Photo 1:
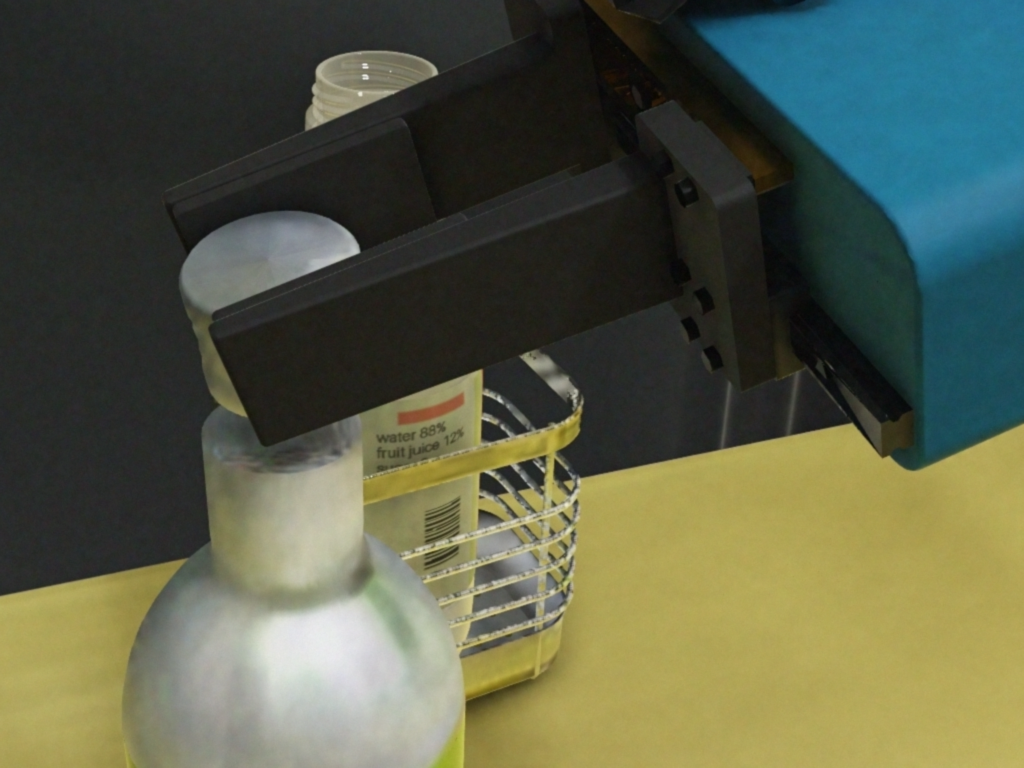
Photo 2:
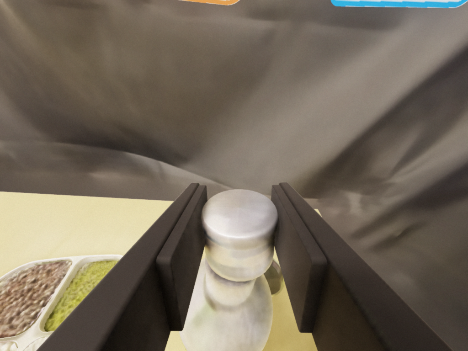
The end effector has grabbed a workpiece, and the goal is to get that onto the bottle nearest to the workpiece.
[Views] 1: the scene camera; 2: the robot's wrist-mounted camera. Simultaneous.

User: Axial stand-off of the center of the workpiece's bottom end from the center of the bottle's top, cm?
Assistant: 1.1 cm
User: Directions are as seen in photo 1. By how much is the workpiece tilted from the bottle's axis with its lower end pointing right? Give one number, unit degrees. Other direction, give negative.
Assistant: 8
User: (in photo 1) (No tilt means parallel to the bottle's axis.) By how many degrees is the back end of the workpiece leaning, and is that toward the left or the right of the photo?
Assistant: 8°, toward the left.
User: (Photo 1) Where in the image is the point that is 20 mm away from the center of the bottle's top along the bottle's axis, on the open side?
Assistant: (277, 327)
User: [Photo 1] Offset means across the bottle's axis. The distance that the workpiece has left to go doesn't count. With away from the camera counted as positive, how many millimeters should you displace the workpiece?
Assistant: -2 mm
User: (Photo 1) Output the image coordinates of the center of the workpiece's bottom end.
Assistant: (293, 367)
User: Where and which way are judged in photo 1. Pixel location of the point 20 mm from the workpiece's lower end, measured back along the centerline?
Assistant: (271, 271)
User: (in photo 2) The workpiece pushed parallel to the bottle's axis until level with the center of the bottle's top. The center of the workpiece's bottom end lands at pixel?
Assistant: (236, 262)
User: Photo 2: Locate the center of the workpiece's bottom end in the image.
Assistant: (239, 249)
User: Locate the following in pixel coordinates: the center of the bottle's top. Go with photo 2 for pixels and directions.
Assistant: (233, 256)
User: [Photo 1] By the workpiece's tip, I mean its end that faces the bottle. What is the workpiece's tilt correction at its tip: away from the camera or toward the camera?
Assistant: The tip needs 8° toward the camera.
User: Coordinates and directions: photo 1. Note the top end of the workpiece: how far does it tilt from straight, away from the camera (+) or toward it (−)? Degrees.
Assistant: -8°
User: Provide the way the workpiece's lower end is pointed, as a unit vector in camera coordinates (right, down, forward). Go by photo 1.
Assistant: [0.08, 0.75, 0.65]
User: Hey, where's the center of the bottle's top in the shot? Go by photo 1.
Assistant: (282, 429)
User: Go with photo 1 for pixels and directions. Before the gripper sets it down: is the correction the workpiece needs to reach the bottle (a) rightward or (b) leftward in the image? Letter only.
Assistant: b
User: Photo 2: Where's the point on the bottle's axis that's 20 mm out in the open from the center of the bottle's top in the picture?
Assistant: (237, 230)
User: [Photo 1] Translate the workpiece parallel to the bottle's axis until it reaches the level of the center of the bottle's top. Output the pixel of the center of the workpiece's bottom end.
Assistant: (296, 421)
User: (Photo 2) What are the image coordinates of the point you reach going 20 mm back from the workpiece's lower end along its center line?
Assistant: (239, 212)
